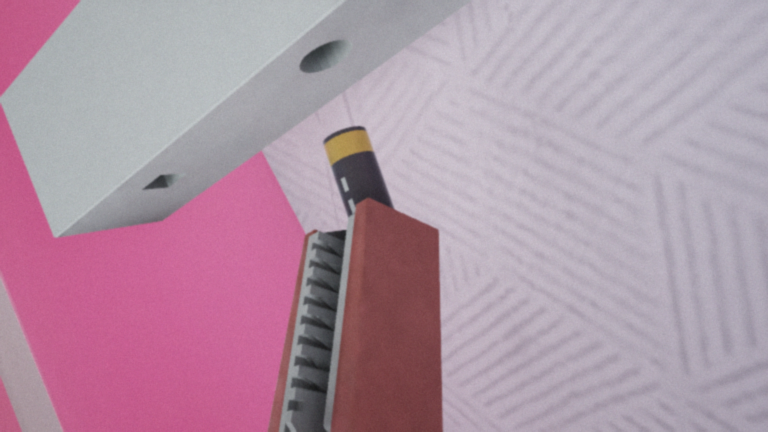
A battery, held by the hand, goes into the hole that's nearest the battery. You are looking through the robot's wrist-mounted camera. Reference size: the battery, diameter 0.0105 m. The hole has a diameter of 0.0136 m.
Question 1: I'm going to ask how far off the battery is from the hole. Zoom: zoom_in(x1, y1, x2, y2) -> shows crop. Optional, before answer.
zoom_in(220, 0, 450, 230)
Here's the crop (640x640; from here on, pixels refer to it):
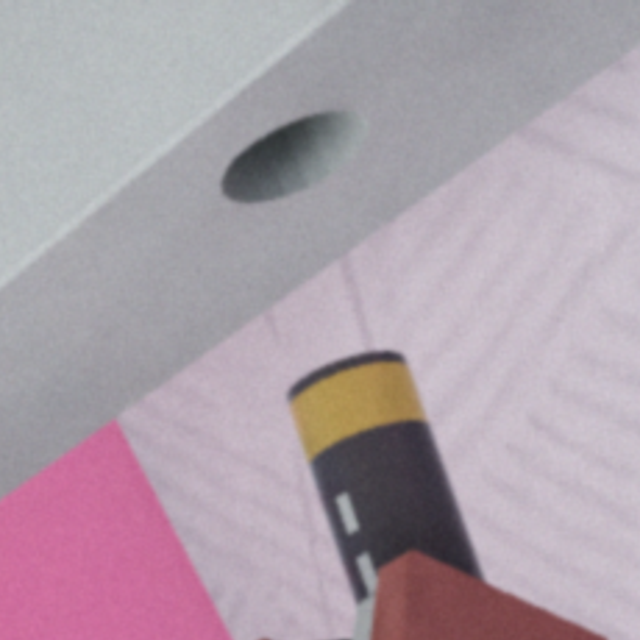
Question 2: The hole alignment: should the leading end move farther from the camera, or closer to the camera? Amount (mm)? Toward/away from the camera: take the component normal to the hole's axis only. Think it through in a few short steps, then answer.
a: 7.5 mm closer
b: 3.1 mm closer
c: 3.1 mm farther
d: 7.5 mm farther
Leading end at (345, 376), hole at (295, 158)
Gap along the axis ≈ 19.7 mm
Pushed straight in, it lands at (246, 164)
Its miss has a component of 15.6 px closer to the camera
Scale that way ≈ 4.98 px/mm
Offset = 15.6 / 4.98 = 3.1 mm
Answer: c
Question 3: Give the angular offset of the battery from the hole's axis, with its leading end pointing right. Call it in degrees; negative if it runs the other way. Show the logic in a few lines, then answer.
Leading end at (345, 376)
10 mm back along its center line: (385, 490)
If it were straight, that would be at (396, 487)
The difference has a component of 11.7 px left
At about 12.47 px/mm, that's 11.7 / 12.47 = 0.9 mm
Its tail end leans asin(0.9 / 10) = 5° that way, so its leading end points right
Answer: +5
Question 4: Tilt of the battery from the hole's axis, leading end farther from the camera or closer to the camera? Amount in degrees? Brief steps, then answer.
Leading end at (345, 376)
10 mm back along its center line: (385, 490)
If it were straight, that would be at (396, 487)
The difference has a component of 1.5 px closer to the camera
At about 2.35 px/mm, that's 1.5 / 2.35 = 0.6 mm
Its tail end leans asin(0.6 / 10) = 3° that way, so its leading end points farther from the camera
Answer: Farther, 3°
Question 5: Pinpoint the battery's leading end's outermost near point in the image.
(335, 356)
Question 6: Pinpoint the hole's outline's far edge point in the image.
(308, 187)
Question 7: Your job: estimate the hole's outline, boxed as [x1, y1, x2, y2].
[221, 110, 368, 203]
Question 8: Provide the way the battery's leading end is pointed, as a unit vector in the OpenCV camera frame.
[-0.33, -0.93, 0.16]
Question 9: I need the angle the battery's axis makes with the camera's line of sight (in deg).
71°
